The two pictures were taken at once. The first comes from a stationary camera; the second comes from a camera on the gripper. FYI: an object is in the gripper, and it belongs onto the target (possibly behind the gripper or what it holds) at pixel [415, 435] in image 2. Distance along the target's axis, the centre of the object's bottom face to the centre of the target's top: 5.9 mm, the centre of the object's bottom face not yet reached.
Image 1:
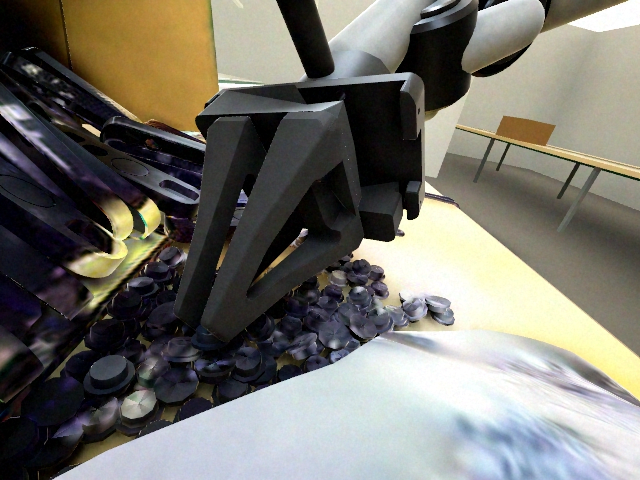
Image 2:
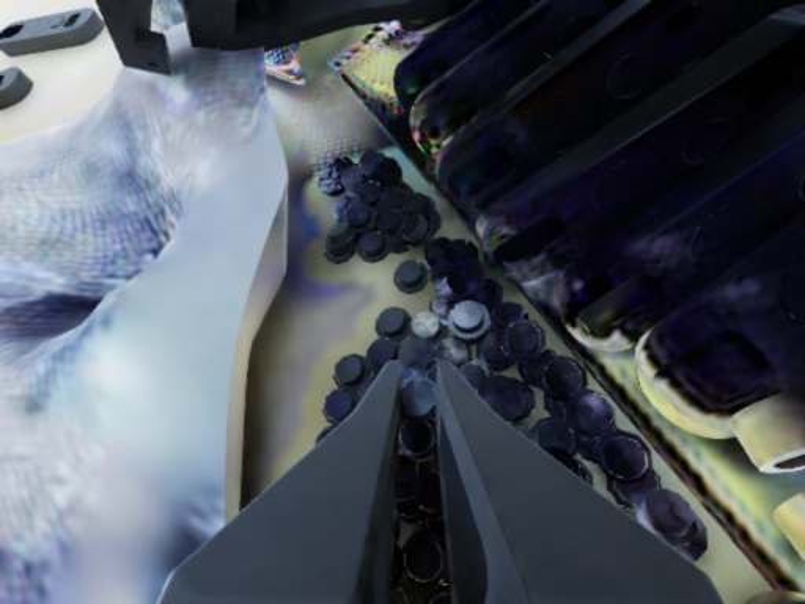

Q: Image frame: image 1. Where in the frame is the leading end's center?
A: x=211, y=340
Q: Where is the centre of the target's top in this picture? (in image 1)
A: x=231, y=340
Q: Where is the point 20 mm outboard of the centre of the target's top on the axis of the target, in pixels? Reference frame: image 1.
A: x=235, y=299
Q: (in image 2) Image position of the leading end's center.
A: x=417, y=399
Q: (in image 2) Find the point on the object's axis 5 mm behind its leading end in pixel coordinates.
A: x=418, y=397
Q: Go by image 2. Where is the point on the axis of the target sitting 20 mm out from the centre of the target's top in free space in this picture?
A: x=398, y=421
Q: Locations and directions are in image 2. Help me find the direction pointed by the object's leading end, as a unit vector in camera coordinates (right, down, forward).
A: [0.00, 0.28, 0.96]
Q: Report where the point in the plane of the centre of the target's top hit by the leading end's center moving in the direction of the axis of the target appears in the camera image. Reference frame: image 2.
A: x=421, y=404
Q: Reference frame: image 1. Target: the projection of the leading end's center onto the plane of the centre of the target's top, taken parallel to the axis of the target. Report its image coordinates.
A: x=210, y=352
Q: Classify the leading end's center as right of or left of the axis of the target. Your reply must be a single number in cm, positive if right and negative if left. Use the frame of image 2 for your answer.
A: 0.19
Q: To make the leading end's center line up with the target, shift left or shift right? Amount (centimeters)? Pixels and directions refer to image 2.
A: 0.19 cm left
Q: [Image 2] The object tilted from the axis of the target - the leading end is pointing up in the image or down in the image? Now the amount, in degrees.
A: 11° up
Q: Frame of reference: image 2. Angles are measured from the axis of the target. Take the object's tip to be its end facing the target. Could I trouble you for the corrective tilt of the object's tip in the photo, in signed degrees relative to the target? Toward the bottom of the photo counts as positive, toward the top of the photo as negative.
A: +11°
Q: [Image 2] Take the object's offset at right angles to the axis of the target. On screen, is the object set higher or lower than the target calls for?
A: higher
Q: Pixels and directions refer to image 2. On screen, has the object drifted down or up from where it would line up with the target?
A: Up
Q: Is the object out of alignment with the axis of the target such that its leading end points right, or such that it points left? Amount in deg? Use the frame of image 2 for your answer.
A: 13° left
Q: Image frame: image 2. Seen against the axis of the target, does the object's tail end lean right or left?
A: Right
